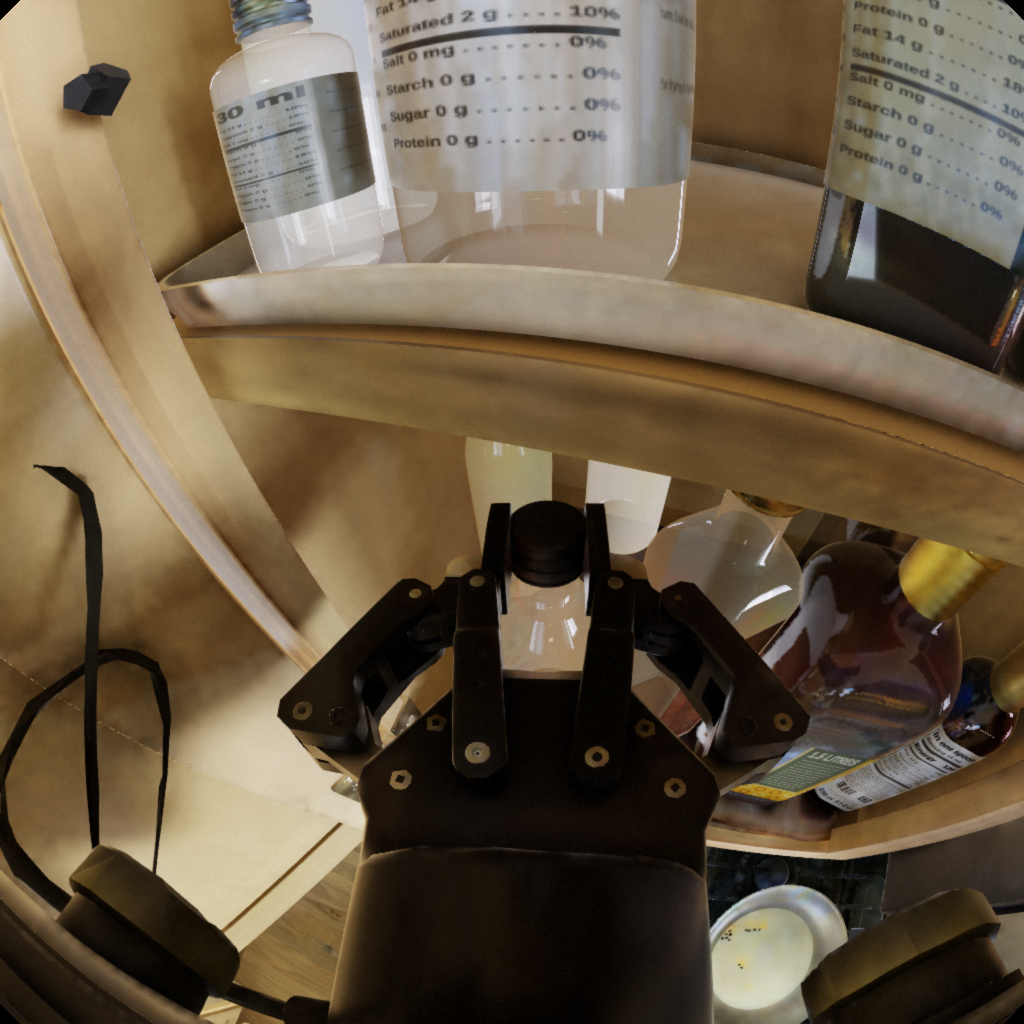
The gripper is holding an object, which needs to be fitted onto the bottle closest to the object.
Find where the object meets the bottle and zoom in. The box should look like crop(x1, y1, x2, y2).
crop(500, 510, 620, 630)
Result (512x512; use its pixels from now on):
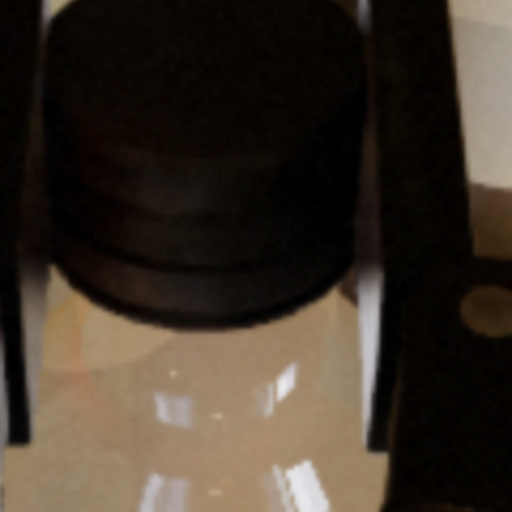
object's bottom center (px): [204, 218]
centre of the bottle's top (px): [206, 245]
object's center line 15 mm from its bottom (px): [203, 88]
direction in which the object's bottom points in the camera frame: [0.05, 0.81, 0.59]
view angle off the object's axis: 48°
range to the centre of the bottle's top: 19.4 cm
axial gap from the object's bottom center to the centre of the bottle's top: 5.0 mm
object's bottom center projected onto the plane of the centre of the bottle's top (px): [204, 249]
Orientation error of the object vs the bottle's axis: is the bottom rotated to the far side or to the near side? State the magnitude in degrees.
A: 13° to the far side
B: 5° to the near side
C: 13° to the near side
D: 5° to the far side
C
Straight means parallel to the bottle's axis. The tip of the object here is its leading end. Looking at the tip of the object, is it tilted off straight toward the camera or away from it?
Toward
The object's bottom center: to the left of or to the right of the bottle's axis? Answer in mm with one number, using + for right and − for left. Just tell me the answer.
-0.2
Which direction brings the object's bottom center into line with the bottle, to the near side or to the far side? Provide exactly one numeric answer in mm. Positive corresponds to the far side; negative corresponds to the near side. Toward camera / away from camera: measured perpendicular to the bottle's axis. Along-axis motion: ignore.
0.4
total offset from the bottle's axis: 0.5 mm
